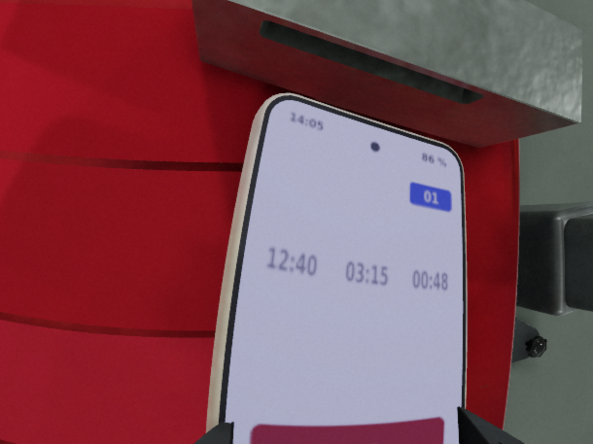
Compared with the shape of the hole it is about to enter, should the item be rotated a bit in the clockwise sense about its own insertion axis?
No
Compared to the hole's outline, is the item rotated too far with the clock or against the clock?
with
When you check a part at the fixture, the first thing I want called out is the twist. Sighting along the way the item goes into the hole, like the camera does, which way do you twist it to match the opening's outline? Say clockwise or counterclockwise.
counterclockwise
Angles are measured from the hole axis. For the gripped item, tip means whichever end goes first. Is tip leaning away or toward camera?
away
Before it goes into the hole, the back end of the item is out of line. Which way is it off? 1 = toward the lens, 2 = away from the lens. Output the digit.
1
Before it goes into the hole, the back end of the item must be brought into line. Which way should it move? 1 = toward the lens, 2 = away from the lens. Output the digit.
2
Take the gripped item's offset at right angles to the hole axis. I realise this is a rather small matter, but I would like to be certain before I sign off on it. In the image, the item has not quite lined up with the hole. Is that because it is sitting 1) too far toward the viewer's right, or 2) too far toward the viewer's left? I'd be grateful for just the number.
1
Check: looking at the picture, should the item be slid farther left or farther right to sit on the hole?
Farther left
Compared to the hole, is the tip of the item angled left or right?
Left.
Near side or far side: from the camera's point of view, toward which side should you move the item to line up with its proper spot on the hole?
Near side
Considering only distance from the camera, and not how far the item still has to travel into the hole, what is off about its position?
It is too far from the camera
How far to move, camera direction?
7.0 mm toward the camera.
